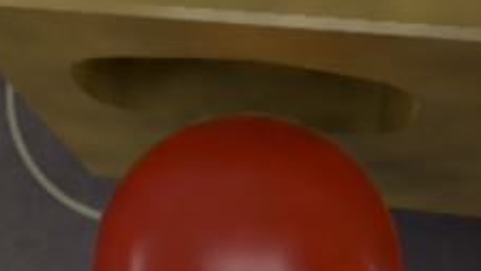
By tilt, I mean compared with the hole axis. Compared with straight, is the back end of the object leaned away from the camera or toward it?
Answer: Away from the camera
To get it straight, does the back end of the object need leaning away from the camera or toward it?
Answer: Toward the camera
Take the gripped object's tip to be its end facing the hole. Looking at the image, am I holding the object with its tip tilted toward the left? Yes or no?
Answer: Yes
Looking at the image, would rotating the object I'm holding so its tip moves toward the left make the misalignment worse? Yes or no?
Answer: Yes
